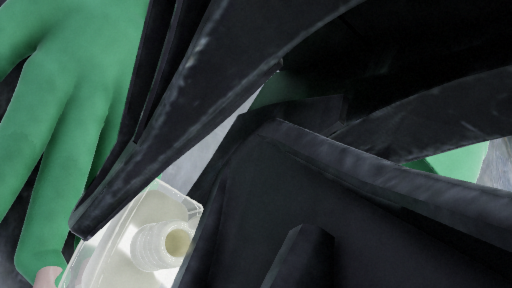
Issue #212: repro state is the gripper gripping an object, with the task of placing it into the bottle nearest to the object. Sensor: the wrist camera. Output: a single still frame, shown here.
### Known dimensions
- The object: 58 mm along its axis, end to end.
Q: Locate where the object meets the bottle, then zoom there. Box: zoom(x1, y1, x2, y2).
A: zoom(130, 180, 230, 280)
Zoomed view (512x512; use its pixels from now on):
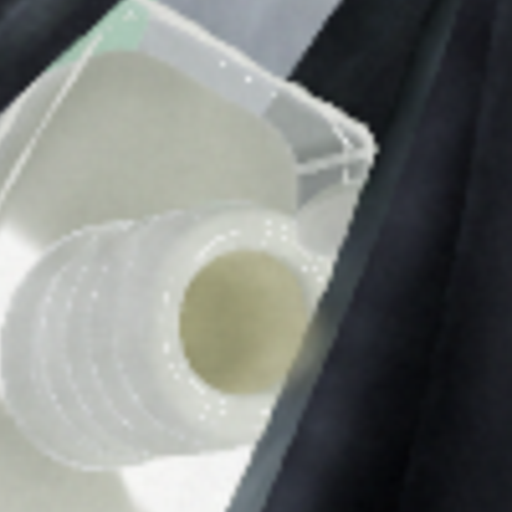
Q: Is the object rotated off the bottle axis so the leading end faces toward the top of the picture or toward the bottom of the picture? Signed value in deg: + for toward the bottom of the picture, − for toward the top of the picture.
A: -5
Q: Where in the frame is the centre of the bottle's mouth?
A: [248, 320]
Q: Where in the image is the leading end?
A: [317, 220]
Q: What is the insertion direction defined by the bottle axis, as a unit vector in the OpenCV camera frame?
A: [-0.60, 0.25, 0.76]
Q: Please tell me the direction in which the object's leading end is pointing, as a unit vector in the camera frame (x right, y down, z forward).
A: [-0.52, 0.14, 0.84]
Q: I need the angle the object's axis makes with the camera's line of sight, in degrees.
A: 24 degrees
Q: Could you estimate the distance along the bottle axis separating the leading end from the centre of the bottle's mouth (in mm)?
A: 8.2 mm
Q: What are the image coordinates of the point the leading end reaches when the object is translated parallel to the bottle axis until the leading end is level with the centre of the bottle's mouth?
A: [228, 243]
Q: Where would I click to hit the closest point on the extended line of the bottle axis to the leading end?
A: [338, 301]
